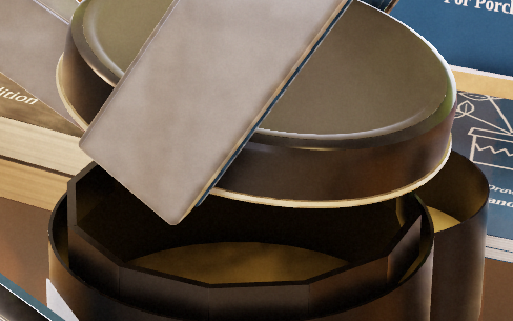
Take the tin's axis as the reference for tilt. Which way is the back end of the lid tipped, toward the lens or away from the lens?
Toward the lens
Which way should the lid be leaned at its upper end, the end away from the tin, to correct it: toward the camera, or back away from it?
Back away from it
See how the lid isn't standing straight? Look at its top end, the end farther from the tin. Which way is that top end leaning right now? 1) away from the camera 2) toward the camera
2
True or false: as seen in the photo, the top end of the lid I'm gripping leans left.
False
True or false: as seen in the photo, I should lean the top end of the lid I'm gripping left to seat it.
True
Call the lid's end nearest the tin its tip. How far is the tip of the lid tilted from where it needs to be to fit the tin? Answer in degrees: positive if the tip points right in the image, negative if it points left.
-9°
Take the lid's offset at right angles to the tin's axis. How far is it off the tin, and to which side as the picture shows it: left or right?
2.1 mm to the right
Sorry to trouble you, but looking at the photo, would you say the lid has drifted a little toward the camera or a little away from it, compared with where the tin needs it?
away
